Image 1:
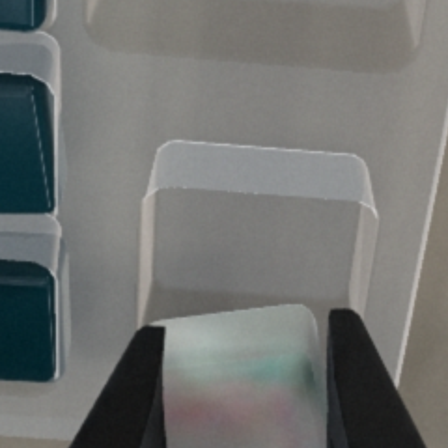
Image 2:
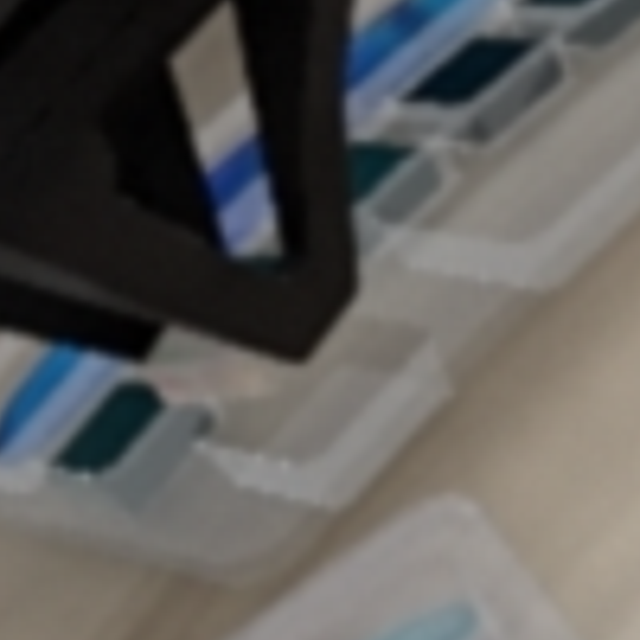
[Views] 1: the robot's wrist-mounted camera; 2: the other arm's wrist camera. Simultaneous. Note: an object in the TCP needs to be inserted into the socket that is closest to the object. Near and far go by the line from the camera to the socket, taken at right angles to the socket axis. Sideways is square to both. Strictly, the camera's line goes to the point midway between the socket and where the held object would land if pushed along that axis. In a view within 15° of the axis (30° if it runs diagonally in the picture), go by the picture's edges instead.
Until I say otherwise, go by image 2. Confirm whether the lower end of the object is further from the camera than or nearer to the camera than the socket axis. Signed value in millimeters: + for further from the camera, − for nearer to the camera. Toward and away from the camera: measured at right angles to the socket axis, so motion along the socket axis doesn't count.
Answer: -0.4
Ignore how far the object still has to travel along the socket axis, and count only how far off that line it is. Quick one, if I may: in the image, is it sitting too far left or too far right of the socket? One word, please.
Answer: left
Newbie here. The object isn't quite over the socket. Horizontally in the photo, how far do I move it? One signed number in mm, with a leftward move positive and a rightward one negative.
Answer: -4.0 mm
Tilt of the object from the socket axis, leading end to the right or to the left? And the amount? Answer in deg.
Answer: 0 degrees
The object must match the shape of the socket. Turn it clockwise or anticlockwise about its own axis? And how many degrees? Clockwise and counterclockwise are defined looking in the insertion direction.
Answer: Clockwise, 15 degrees
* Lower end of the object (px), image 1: [239, 361]
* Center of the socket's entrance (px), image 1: [254, 282]
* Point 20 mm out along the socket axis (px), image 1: [250, 393]
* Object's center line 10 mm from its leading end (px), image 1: [237, 420]
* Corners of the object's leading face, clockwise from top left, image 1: [139, 315], [310, 294], [333, 405], [172, 424]
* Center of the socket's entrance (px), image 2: [307, 383]
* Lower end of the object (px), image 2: [253, 355]
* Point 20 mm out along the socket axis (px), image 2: [249, 296]
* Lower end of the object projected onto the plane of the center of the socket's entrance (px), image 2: [284, 401]
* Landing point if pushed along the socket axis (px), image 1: [241, 303]
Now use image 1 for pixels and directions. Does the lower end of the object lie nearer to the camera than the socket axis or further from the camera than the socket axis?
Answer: Further
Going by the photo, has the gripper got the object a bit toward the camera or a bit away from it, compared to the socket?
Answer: A bit away from the camera, 3.7 mm.
